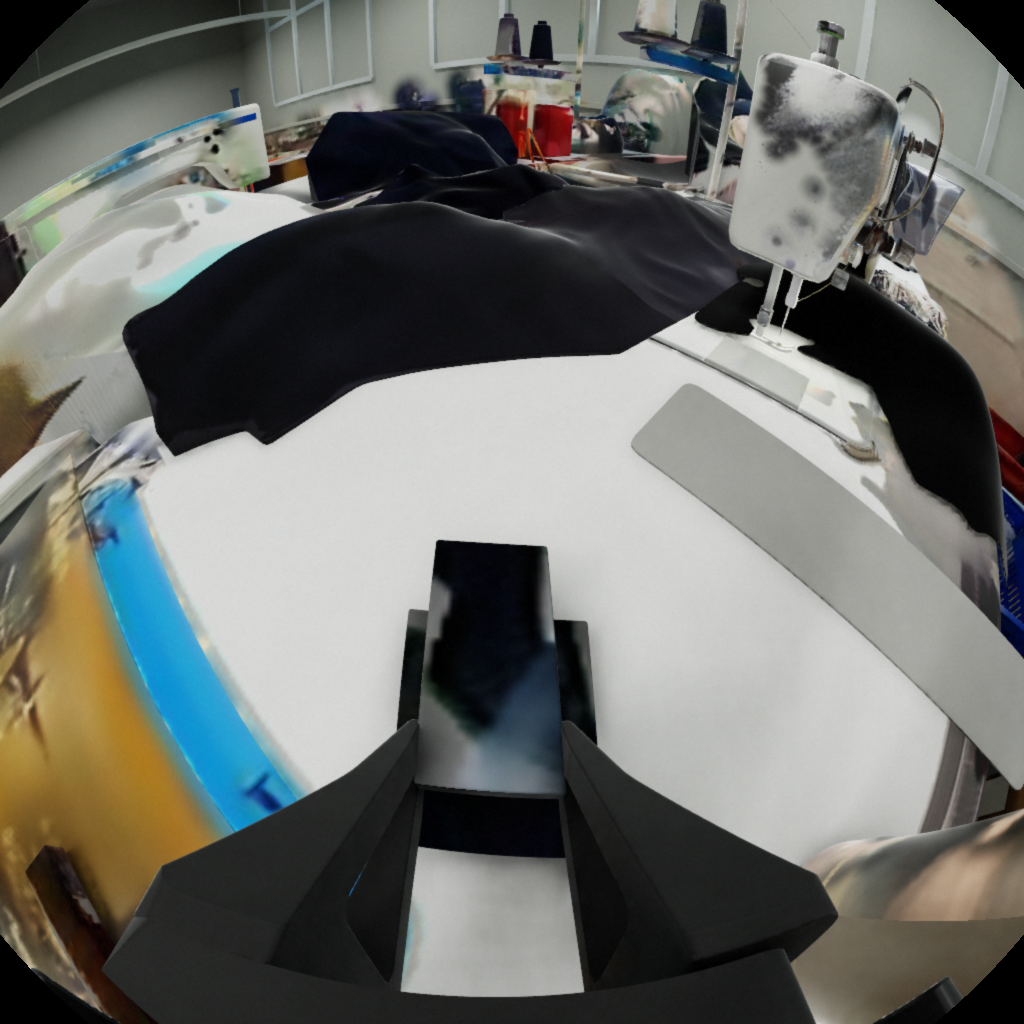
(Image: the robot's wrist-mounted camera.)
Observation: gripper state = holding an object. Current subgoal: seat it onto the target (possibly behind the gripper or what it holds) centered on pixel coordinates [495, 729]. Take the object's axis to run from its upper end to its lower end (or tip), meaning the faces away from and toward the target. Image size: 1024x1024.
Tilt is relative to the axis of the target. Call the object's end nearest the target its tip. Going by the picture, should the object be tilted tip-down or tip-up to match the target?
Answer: tip-up
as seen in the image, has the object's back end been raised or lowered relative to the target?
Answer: it's been raised.
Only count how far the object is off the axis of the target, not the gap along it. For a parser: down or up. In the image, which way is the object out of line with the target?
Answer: up
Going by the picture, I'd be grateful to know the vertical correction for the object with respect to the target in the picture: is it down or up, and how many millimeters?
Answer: Down, 15.0 mm
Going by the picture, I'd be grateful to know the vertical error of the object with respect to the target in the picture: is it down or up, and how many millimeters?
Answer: Up, 15.0 mm
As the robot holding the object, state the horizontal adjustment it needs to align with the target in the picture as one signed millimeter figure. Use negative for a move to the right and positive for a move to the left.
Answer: -1.1 mm
